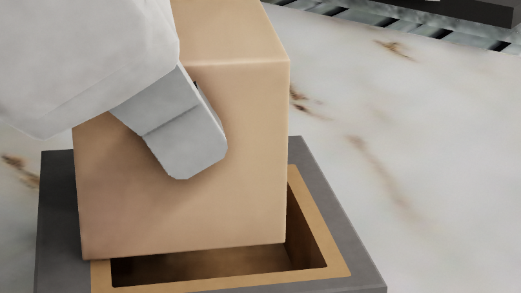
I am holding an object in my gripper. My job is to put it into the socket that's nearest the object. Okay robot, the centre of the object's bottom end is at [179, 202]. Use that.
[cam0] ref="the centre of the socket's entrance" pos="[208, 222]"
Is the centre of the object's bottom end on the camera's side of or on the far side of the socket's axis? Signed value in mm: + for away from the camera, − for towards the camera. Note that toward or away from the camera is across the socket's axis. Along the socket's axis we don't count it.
+11.1
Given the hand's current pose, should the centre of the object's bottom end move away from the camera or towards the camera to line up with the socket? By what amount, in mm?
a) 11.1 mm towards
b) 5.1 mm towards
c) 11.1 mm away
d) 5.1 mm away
a
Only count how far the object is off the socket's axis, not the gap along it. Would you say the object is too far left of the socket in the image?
Yes
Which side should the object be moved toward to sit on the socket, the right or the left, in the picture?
right
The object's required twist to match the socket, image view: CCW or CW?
CCW
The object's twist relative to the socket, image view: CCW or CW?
CW
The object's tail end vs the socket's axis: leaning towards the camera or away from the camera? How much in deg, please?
Towards, 1.2°
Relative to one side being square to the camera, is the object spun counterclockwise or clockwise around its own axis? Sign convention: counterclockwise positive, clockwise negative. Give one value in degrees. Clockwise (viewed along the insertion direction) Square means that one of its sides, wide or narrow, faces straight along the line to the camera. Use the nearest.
+3.1
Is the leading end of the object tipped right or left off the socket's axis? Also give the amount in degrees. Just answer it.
Right, 1.3°
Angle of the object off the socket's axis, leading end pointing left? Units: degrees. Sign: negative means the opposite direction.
-1.3
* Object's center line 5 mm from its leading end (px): [179, 188]
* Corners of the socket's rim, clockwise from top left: [104, 184], [283, 172], [328, 267], [112, 287]
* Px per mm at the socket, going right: 3.2
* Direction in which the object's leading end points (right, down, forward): [-0.02, 0.91, 0.40]
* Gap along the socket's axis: 1.5 mm
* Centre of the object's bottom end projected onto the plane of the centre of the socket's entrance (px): [179, 206]
